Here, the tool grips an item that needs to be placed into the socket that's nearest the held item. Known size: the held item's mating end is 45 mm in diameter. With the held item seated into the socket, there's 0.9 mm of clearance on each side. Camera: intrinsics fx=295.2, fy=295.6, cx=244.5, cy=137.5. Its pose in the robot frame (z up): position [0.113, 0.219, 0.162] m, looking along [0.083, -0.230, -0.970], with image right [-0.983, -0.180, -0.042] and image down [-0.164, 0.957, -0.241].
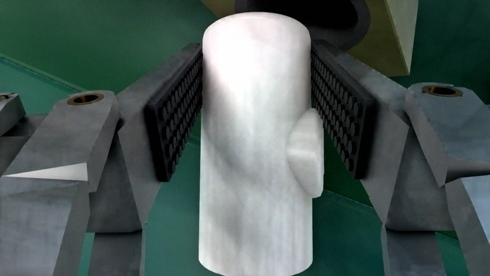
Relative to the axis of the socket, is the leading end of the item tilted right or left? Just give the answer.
Left
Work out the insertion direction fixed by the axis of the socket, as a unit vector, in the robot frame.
[-0.06, -1.00, 0.00]
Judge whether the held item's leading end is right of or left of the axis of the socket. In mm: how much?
16 mm left
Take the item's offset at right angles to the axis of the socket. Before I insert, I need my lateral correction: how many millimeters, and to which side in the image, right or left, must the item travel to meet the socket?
16 mm, right
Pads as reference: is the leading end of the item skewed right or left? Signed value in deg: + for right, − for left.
+1
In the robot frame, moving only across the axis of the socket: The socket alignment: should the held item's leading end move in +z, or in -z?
+z
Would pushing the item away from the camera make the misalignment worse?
Yes
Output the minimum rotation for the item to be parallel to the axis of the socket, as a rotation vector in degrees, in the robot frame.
[10, -1, -13]
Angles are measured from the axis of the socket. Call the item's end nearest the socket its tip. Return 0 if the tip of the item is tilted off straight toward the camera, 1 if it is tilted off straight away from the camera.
0
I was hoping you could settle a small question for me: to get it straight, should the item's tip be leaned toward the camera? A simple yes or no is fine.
No
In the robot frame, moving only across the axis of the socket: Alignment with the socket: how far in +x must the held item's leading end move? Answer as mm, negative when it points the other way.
-16
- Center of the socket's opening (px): [298, 22]
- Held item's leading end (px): [256, 35]
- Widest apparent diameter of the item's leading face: 103 px
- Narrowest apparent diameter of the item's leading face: 44 px
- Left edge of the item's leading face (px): [205, 34]
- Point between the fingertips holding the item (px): [256, 66]
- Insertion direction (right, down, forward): [0.24, -0.95, 0.22]
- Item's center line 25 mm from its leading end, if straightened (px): [242, 88]
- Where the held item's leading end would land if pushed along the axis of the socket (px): [260, 18]
